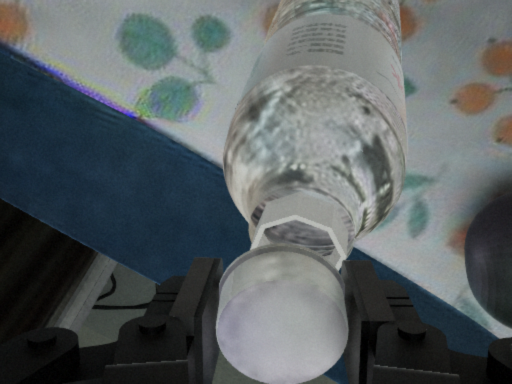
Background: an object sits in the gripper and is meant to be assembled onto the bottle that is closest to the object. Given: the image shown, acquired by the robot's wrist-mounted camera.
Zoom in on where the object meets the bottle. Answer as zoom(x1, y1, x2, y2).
zoom(170, 144, 410, 384)
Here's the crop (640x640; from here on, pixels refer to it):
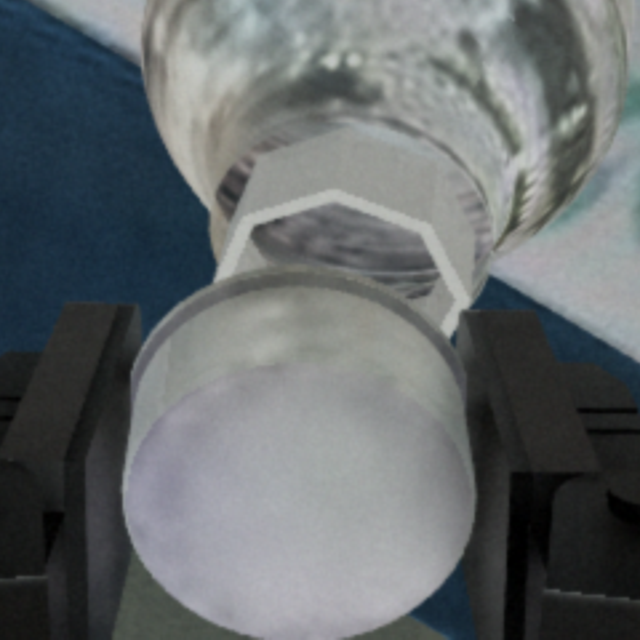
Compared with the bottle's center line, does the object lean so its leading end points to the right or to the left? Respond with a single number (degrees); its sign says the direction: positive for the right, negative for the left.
-6
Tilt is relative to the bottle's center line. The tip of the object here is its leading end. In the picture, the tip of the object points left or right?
left
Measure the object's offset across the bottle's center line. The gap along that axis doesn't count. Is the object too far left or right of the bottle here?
left
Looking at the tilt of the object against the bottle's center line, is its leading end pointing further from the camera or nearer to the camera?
Further
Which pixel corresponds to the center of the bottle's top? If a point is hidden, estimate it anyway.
[339, 294]
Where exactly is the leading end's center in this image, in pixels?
[298, 413]
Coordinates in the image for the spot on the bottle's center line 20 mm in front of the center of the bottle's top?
[314, 435]
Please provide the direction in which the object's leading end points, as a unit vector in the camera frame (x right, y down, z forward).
[0.04, -0.42, 0.90]
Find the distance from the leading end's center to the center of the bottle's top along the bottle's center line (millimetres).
17.4 mm
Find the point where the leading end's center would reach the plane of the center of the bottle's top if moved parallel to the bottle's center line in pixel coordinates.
[321, 292]
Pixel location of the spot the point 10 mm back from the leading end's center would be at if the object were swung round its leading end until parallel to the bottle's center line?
[282, 493]
